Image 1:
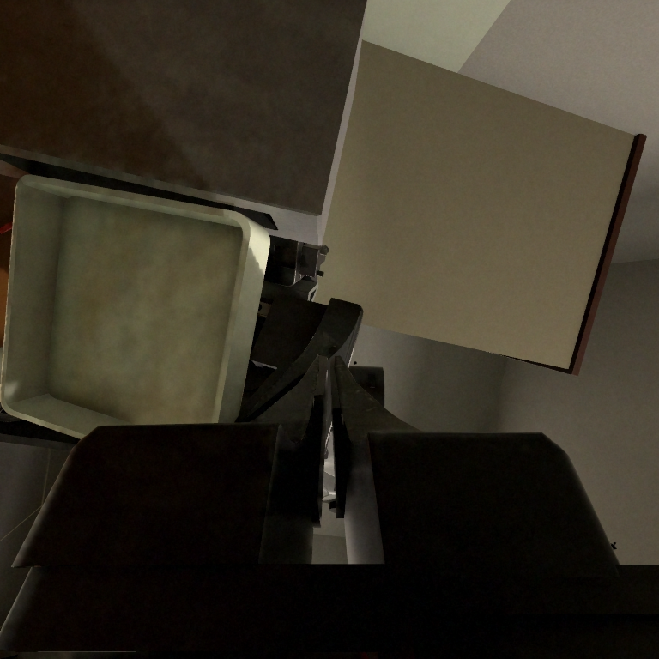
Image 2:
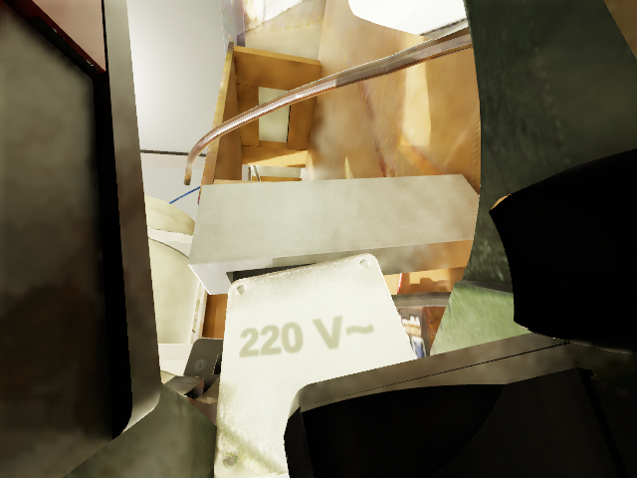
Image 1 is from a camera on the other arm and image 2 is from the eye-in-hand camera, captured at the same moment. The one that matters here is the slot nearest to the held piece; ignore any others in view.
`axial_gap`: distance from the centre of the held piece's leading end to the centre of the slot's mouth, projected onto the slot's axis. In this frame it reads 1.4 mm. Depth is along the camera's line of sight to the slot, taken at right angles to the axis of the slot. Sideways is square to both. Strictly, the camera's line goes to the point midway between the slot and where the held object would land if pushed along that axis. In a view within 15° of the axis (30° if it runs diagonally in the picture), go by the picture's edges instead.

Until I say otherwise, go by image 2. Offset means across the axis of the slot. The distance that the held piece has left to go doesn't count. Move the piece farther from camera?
Yes

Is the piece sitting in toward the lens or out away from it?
in

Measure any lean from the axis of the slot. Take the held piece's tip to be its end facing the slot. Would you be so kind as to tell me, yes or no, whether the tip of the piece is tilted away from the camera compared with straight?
Yes

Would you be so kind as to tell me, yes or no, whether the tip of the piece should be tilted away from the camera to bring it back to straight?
No

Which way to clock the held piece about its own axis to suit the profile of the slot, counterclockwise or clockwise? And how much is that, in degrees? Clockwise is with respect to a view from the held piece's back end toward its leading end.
clockwise, 11 degrees

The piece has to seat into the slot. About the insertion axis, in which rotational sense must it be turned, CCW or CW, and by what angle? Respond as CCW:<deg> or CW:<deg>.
CW:11
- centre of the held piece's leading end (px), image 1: [146, 200]
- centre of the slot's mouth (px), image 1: [142, 193]
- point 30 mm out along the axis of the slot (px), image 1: [125, 289]
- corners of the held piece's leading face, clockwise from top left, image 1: [21, 172], [247, 213], [269, 227], [70, 190]
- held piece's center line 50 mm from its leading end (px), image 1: [126, 353]
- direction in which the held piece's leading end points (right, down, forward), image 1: [0.21, -0.97, -0.13]
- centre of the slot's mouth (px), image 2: [304, 271]
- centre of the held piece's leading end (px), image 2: [303, 272]
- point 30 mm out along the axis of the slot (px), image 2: [311, 324]
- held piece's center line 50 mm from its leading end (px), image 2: [317, 370]
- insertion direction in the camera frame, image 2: [-0.16, -0.80, 0.58]
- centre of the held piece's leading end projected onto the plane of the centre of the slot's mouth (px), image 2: [303, 270]
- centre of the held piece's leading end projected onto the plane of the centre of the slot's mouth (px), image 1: [147, 195]

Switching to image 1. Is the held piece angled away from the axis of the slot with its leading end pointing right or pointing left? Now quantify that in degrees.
left, 3 degrees

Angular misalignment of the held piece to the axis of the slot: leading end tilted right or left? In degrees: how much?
left, 3 degrees
